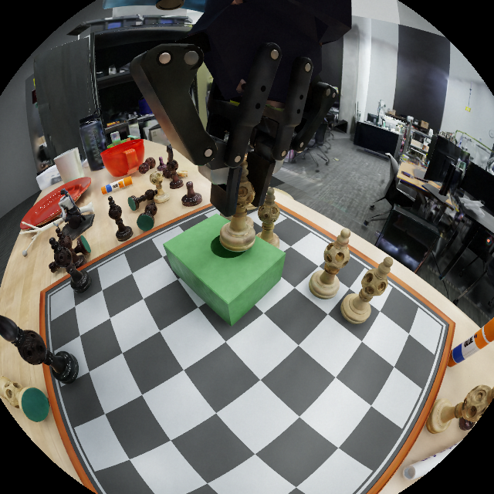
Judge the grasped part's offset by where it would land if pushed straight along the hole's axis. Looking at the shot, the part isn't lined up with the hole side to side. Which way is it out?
Right
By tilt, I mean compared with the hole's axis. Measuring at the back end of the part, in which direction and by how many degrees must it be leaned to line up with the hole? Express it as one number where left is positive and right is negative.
+3.7°
